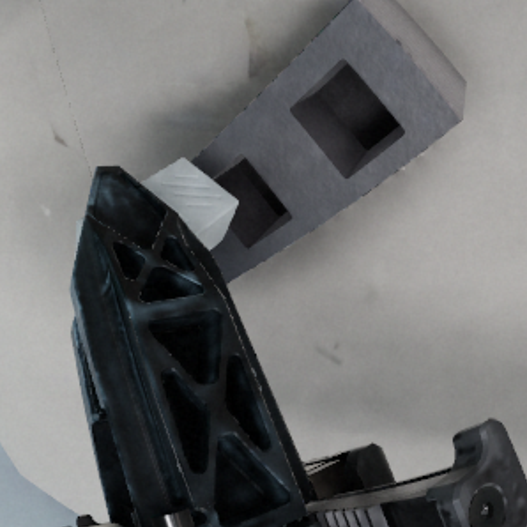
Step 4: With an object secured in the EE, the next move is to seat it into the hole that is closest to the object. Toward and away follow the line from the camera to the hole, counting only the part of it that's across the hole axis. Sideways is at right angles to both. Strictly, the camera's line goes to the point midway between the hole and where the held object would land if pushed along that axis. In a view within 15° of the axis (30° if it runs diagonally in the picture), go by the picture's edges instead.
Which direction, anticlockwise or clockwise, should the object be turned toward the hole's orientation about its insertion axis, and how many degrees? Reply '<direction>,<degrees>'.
clockwise,20
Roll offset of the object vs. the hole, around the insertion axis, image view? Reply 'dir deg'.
ccw 20
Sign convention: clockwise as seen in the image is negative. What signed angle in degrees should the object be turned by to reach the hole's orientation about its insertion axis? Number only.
-20
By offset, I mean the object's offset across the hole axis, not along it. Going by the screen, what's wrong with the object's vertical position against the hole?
It's high
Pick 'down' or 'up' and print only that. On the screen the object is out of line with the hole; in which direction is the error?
up
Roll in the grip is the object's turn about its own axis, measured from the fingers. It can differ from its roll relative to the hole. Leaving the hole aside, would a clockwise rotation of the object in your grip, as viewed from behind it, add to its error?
No
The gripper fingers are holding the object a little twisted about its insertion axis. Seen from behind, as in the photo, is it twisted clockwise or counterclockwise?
Counterclockwise
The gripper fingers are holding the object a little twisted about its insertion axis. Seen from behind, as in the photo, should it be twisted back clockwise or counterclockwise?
Clockwise
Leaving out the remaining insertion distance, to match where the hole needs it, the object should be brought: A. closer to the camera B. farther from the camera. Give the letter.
A
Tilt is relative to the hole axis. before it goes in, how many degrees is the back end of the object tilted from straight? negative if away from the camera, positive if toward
-11°
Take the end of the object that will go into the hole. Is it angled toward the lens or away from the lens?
Toward the lens
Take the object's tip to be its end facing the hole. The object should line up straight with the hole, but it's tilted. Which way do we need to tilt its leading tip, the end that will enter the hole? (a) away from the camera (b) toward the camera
a
